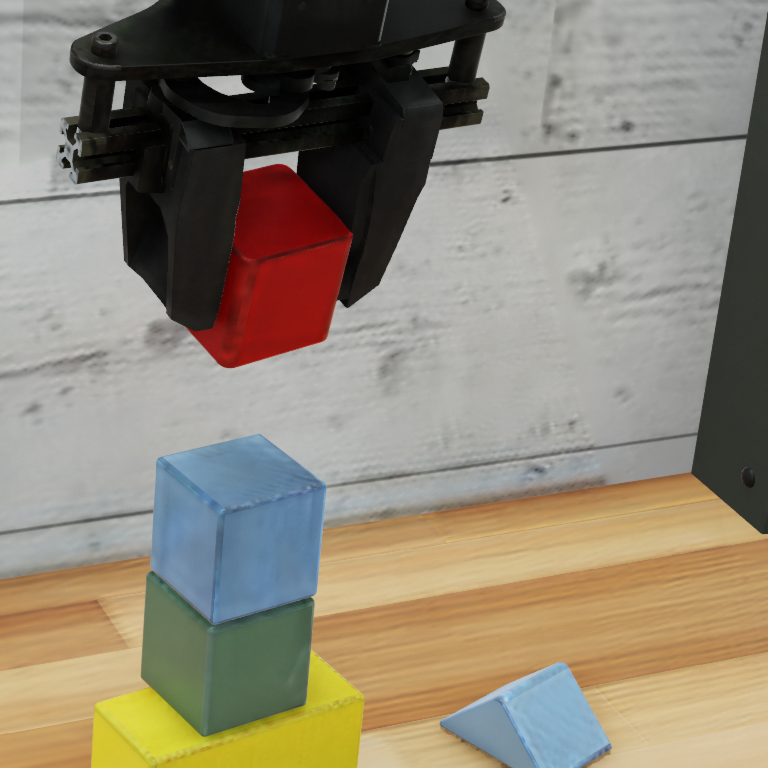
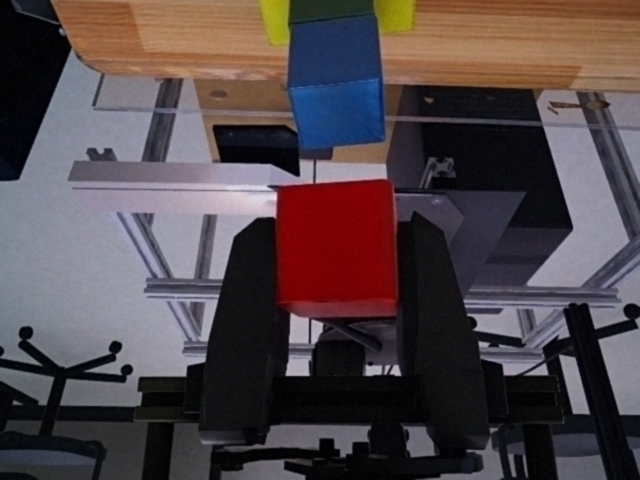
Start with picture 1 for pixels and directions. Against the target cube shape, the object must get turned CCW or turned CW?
CW
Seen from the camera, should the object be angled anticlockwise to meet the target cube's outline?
No
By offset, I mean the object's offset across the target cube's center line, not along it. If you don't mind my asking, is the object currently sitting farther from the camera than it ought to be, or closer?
farther
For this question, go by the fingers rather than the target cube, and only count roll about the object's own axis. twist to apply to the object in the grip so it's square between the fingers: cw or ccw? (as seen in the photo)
cw
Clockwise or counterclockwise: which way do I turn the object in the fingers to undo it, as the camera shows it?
clockwise
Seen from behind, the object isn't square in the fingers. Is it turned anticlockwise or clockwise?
anticlockwise
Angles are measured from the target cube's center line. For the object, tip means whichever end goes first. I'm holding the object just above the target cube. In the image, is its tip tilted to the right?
No
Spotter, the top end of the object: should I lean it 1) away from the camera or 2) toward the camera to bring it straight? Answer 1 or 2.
1
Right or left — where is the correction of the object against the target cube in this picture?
Right
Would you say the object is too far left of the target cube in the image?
Yes
